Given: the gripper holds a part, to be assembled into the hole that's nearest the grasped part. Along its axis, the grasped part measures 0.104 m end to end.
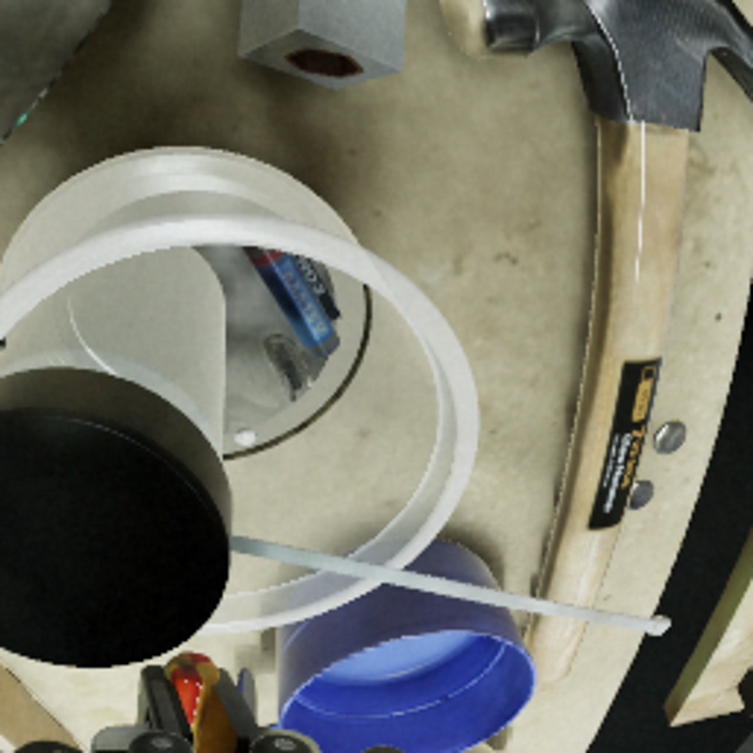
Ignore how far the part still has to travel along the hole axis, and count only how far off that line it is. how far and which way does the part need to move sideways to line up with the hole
7.2 mm right
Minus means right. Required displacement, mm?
-7.2 mm
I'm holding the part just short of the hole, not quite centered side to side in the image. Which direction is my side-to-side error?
Leftward.
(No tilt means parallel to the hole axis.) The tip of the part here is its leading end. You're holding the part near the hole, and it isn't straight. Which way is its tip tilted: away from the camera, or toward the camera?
toward
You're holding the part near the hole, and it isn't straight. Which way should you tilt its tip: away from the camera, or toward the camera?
away
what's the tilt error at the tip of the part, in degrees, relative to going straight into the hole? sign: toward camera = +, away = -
+8°
